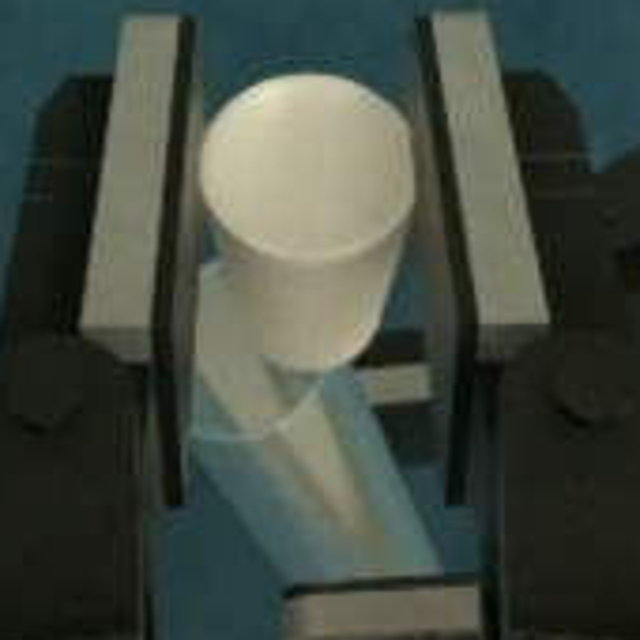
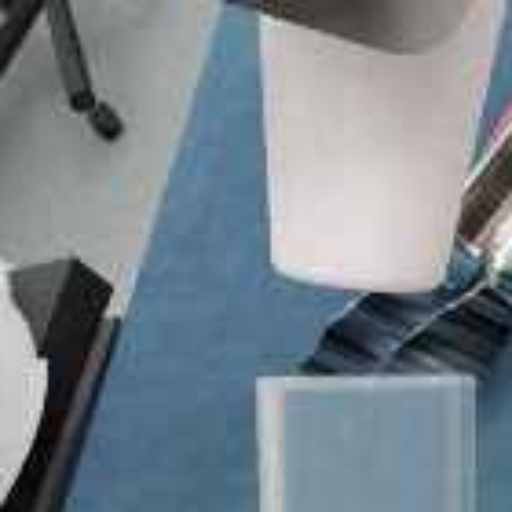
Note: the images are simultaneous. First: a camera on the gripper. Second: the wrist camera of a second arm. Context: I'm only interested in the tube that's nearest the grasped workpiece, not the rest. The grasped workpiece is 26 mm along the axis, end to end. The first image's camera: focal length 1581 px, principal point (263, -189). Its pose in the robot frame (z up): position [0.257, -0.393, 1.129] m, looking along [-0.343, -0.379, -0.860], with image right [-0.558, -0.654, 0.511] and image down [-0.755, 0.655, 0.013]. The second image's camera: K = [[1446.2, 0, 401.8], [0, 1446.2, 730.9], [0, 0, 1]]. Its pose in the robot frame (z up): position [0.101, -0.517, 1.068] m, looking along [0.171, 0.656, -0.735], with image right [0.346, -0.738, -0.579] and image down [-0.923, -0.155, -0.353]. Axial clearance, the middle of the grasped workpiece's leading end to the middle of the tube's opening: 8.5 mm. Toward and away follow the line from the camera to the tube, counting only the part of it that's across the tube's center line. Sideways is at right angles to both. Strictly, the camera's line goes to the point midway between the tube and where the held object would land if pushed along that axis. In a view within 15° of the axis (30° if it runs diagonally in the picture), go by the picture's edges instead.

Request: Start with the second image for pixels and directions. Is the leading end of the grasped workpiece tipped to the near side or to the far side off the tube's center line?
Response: far side
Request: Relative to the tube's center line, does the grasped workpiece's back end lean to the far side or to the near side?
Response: near side
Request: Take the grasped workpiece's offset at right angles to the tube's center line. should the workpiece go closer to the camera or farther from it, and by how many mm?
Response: farther from the camera, 9 mm
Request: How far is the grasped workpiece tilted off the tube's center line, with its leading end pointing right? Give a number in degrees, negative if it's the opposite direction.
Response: -6
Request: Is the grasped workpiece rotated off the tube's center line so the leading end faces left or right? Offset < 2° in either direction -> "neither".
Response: left
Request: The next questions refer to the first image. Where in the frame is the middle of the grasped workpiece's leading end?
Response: (307, 306)
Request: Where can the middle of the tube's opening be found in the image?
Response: (237, 342)
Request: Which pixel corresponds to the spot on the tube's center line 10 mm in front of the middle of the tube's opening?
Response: (216, 305)
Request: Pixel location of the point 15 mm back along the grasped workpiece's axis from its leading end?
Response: (308, 226)
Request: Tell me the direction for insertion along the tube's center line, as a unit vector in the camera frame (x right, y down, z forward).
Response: [0.21, 0.64, 0.74]
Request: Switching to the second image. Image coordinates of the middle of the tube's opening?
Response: (365, 376)
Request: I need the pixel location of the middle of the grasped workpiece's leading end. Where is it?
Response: (358, 277)
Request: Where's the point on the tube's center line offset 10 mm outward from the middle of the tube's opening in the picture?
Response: (364, 266)
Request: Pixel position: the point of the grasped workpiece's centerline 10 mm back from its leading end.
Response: (368, 155)
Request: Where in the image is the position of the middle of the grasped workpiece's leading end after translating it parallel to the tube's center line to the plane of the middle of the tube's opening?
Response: (359, 376)
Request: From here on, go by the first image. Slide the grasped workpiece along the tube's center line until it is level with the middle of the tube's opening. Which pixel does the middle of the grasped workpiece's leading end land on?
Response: (322, 337)
